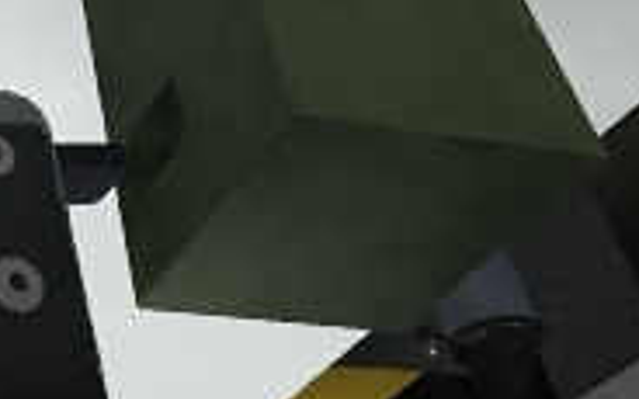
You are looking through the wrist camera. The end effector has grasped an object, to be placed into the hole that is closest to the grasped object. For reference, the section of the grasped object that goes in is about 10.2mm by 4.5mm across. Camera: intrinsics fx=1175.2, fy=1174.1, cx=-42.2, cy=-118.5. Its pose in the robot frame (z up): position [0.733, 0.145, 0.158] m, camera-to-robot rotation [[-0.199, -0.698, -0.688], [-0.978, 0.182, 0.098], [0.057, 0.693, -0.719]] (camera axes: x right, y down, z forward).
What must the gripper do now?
Swing the object's tail end 4 degrees up in the image and 4 degrees away from the camera, pivoting on its leading end. Move the object 5 mm up in the image and 5 mm toward the camera. Then slide it straight in.
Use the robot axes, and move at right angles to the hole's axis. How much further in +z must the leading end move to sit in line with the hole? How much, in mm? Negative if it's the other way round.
-1
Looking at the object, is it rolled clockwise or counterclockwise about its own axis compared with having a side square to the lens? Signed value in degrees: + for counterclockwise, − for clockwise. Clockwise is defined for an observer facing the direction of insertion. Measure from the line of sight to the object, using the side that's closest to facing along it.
+32
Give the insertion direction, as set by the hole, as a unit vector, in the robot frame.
[-0.48, -0.88, 0.00]
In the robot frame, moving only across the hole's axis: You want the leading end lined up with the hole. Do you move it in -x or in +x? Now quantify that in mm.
+x, 6 mm
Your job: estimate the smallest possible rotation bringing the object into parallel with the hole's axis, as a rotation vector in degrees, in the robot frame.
[-4, 2, 1]
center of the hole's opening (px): (155, 137)
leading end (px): (116, 175)
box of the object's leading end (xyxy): [98, 144, 134, 204]
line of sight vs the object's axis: 63 degrees
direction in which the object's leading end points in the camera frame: [0.94, 0.12, 0.32]
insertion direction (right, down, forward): [0.95, 0.17, 0.24]
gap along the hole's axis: 2 mm
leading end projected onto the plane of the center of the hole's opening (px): (133, 177)
